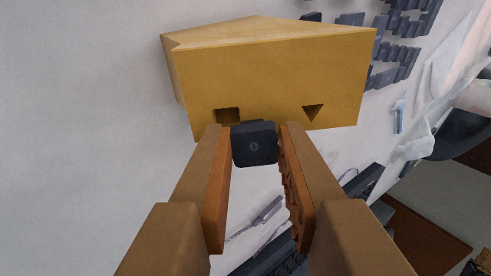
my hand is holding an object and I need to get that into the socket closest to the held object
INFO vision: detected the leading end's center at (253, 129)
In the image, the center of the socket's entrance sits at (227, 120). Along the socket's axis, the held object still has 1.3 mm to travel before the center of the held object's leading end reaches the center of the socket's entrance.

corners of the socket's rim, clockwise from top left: (211, 109), (238, 106), (241, 130), (216, 132)
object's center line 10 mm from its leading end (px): (254, 147)
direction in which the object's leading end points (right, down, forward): [0.00, -0.62, 0.79]
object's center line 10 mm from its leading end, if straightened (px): (256, 143)
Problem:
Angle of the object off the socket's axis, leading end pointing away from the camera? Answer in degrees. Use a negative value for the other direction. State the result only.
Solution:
-7
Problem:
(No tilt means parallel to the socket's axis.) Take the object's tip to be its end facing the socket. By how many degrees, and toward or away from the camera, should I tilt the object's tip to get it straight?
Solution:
7 degrees, away from the camera.
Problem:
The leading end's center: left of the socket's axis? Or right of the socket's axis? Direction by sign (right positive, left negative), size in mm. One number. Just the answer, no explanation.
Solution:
9
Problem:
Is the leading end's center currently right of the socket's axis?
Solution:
yes
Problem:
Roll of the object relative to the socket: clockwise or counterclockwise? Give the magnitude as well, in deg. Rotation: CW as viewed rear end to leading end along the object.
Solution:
counterclockwise, 5 degrees
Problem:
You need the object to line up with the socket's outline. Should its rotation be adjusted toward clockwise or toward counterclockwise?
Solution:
It should be adjusted toward clockwise.
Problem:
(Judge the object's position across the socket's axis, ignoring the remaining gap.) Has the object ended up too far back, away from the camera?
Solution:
Yes
